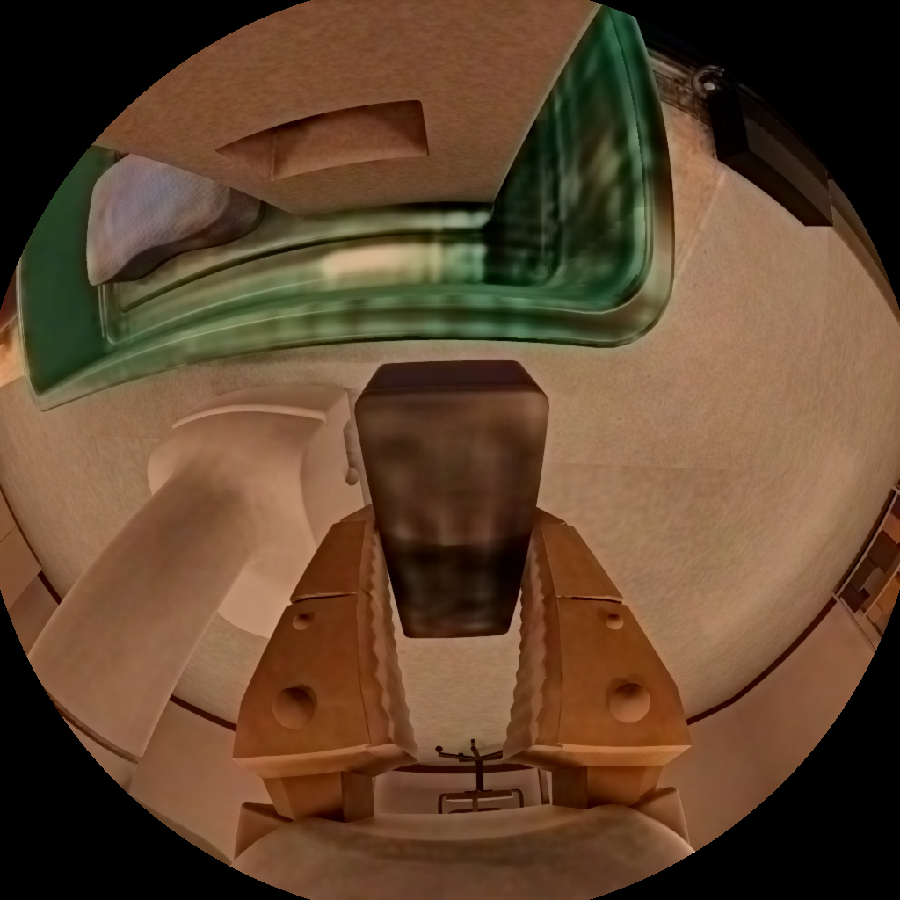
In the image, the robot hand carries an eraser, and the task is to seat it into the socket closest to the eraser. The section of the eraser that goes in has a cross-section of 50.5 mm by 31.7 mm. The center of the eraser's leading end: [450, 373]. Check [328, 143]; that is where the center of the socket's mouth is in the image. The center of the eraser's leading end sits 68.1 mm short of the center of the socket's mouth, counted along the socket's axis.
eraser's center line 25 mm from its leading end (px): [452, 449]
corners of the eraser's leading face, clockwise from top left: [377, 363], [520, 359], [548, 391], [354, 397]
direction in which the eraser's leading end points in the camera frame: [-0.02, -0.86, -0.51]
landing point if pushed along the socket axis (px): [450, 145]
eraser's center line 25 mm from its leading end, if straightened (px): [450, 452]

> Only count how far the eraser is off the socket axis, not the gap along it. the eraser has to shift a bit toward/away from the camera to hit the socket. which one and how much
toward, 3.1 mm

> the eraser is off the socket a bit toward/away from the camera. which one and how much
away, 3.1 mm

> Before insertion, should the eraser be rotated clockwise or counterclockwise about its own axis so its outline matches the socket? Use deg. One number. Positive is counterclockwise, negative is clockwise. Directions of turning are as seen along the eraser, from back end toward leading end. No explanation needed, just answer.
1

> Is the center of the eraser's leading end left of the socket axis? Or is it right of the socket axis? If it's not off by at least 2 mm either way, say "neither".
right

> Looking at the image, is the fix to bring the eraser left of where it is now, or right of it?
The fix is to bring it left.

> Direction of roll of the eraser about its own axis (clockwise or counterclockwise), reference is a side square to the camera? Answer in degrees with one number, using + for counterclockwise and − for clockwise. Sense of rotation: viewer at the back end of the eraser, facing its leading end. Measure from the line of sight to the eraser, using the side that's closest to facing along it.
-1

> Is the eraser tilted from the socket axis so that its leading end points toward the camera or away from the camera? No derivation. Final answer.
toward

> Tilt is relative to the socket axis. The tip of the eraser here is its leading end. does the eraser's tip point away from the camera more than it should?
no
